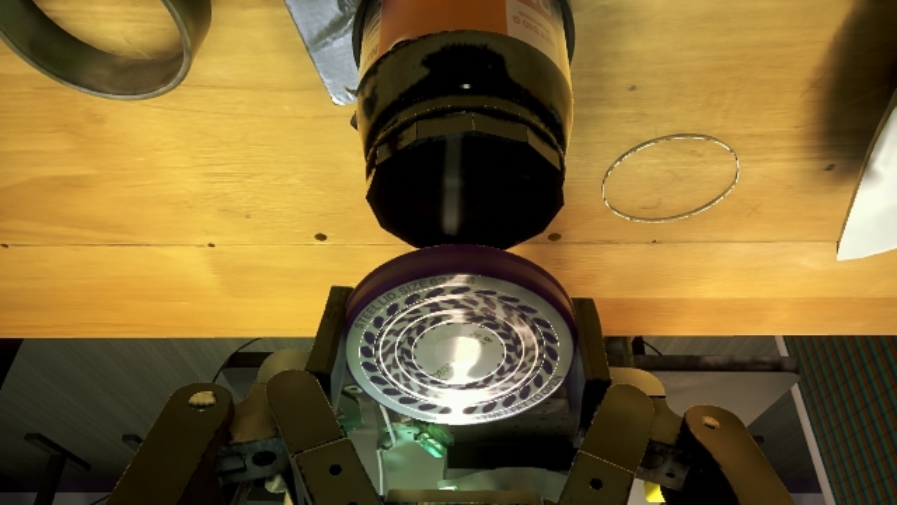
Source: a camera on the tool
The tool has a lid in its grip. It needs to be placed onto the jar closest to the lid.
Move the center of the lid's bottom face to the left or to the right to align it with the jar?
Right
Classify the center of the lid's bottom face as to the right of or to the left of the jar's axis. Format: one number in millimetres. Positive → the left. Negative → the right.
2.5
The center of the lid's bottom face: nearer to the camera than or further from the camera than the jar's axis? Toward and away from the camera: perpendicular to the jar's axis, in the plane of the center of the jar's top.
Further
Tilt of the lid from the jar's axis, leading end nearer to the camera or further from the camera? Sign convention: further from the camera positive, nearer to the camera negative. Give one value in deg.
15
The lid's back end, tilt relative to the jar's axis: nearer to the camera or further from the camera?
Nearer
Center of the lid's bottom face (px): (459, 332)
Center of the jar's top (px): (466, 201)
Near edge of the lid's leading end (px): (457, 242)
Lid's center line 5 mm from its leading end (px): (459, 345)
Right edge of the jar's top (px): (565, 199)
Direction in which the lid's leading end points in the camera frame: [0.01, -0.65, 0.76]
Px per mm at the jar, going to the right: 3.3
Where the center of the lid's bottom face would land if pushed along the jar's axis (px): (458, 225)
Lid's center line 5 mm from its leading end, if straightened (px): (459, 348)
